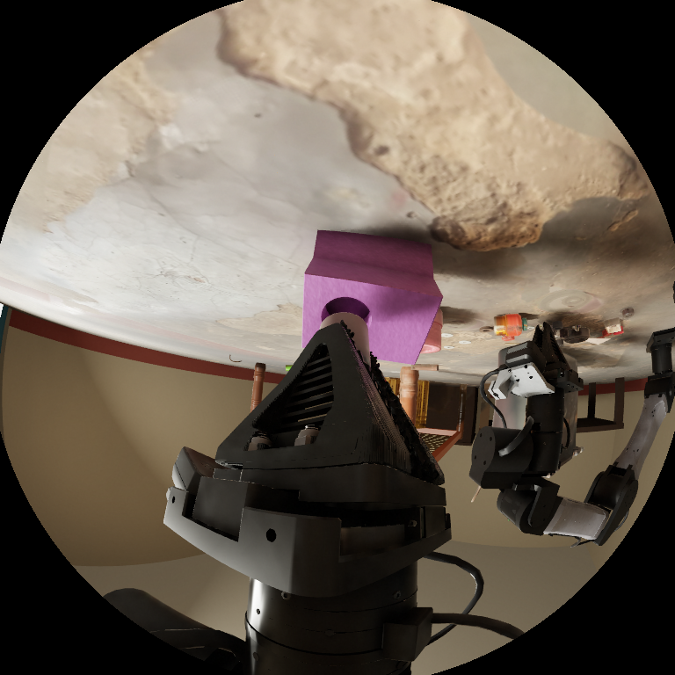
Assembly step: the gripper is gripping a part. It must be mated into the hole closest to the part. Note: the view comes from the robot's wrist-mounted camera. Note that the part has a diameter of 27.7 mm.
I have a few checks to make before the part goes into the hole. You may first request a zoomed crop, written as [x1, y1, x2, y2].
[290, 260, 410, 380]
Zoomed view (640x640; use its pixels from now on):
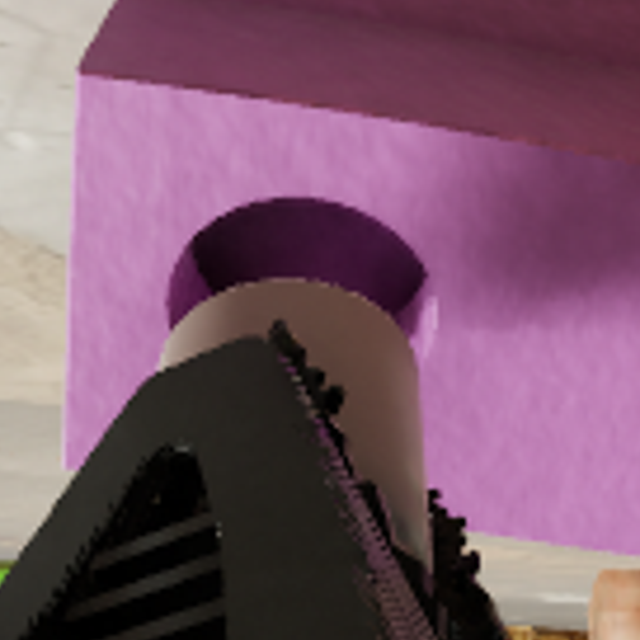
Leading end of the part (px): (288, 375)
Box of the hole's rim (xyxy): [167, 196, 436, 420]
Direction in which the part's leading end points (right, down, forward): [0.04, -0.71, 0.70]
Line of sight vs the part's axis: 44°
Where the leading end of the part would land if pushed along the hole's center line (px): (300, 293)
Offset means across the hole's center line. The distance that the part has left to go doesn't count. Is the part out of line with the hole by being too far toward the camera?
Yes
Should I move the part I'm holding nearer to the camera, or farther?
I should move it farther.
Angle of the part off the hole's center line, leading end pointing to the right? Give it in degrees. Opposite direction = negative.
-4
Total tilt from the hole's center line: 8°
